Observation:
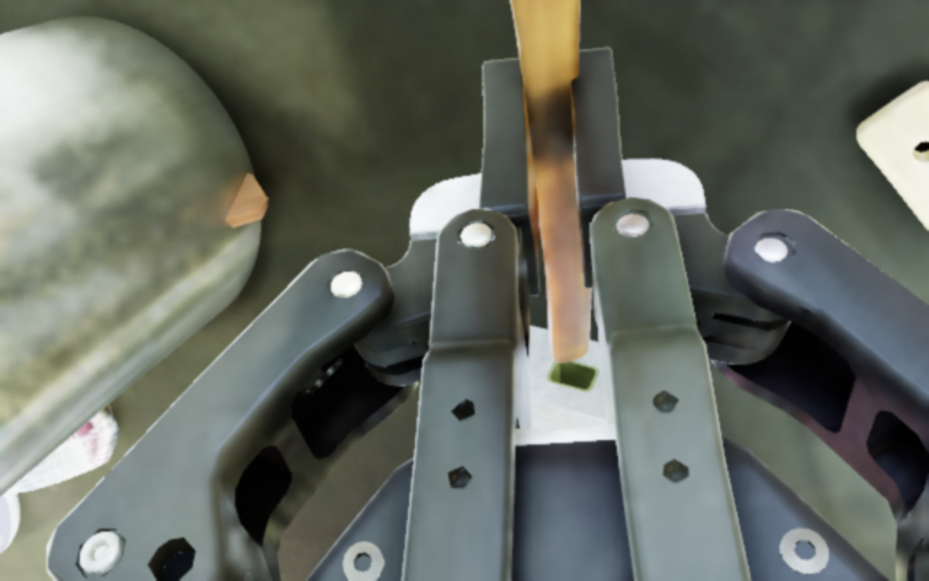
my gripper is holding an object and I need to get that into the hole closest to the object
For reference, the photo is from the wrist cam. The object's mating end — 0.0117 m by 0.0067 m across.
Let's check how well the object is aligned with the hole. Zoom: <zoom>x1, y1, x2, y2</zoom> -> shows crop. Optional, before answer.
<zoom>480, 250, 650, 420</zoom>
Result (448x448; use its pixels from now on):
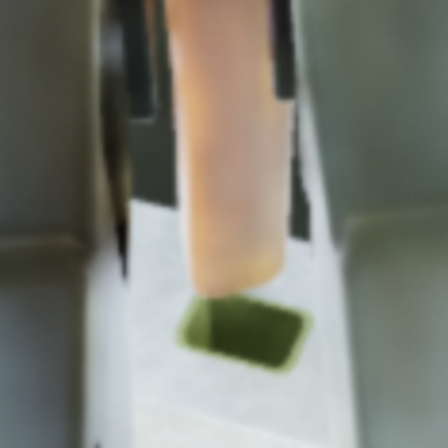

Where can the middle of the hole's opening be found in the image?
(243, 329)

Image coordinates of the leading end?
(235, 270)

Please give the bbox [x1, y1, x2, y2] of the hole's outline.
[184, 291, 303, 368]

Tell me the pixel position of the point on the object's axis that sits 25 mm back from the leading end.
(229, 183)

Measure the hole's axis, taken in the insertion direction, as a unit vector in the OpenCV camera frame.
[0.13, 0.60, 0.79]

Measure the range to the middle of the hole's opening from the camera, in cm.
29.2 cm

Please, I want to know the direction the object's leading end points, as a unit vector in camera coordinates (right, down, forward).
[0.13, 0.43, 0.90]

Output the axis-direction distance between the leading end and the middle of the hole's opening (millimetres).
12.1

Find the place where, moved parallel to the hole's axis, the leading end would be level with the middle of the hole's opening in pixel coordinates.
(240, 327)

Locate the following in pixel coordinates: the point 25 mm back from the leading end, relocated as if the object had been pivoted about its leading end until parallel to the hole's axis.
(224, 140)

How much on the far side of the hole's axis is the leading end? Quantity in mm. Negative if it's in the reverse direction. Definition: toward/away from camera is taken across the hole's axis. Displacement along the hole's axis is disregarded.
0.3

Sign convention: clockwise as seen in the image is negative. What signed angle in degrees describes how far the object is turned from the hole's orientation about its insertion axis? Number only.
34

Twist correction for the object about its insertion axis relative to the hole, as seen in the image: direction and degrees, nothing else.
clockwise 34°

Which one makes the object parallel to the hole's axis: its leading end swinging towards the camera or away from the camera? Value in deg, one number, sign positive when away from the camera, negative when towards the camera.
-12

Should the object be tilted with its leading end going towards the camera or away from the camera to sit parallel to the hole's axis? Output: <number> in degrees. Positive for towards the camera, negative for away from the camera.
12

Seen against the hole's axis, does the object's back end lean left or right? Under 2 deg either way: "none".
none
